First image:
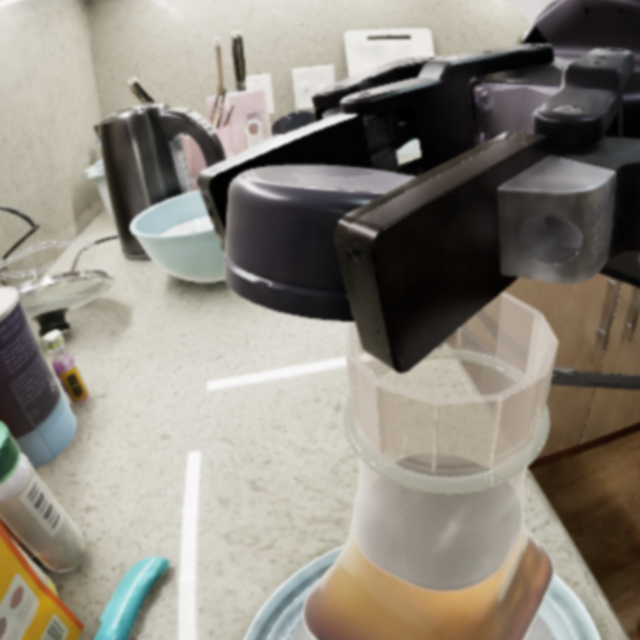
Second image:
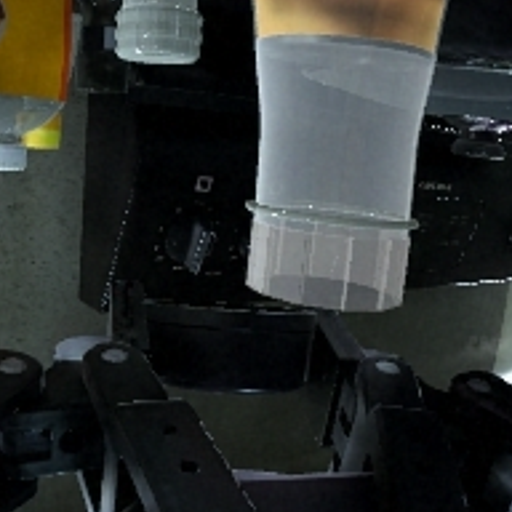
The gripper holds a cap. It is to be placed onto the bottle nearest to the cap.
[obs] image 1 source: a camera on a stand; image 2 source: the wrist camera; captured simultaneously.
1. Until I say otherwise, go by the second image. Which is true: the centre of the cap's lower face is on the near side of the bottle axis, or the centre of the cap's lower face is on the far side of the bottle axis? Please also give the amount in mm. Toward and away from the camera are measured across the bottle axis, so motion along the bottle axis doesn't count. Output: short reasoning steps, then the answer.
The second image: leading end at (227, 305), bottle at (324, 290)
The first image: leading end at (339, 275), bottle at (451, 332)
Let g be the gap along the axis, d the offset away from the second image's camera, and s the offset to the right in the second image
s ≈ -21.6 mm
In the second image it looks 6.3 mm out along the axis: 0.98 g - 0.2 d - 0.01 s = 6.3
In the first image it looks -20.1 mm across the axis (right is positive): -0.42 d + 0.91 s = -20.1
Solving: g = 6.4 mm, d = 1.1 mm
Answer: Far side, 1.1 mm
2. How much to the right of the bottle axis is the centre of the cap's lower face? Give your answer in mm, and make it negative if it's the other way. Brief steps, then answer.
Leading end at (227, 305), bottle at (324, 290)
Gap along the axis ≈ 6.4 mm
Pushed straight on, it lands at (230, 278)
Its miss has a component of 94.6 px left
Scale that way ≈ 4.39 px/mm
Offset = 94.6 / 4.39 = 21.5 mm
Answer: -21.5
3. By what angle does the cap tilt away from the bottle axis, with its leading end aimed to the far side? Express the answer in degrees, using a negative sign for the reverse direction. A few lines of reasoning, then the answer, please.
Leading end at (227, 305)
10 mm back along its center line: (224, 348)
If it were straight, that would be at (222, 347)
The difference has a component of 2.4 px to the near side
At about 1.29 px/mm, that's 2.4 / 1.29 = 1.9 mm
Its tail end leans asin(1.9 / 10) = 11° that way, so its leading end points to the far side
Answer: 11
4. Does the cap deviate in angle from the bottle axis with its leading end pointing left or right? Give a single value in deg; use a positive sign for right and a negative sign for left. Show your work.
Leading end at (227, 305)
10 mm back along its center line: (224, 348)
If it were straight, that would be at (222, 347)
The difference has a component of 2.5 px right
At about 4.28 px/mm, that's 2.5 / 4.28 = 0.6 mm
Its tail end leans asin(0.6 / 10) = 3° that way, so its leading end points left
Answer: -3
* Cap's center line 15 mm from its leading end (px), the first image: (346, 192)
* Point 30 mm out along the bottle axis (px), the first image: (453, 150)
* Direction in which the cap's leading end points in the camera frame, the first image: [-0.09, 0.91, 0.40]
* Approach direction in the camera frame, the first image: [0.07, 0.86, 0.50]
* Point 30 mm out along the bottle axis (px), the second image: (304, 415)
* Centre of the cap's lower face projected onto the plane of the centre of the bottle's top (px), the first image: (343, 305)
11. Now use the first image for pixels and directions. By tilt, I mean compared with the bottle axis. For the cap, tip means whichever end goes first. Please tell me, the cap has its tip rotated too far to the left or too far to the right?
Too far to the left.
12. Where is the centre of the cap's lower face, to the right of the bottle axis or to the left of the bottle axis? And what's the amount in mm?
Left, 18.8 mm
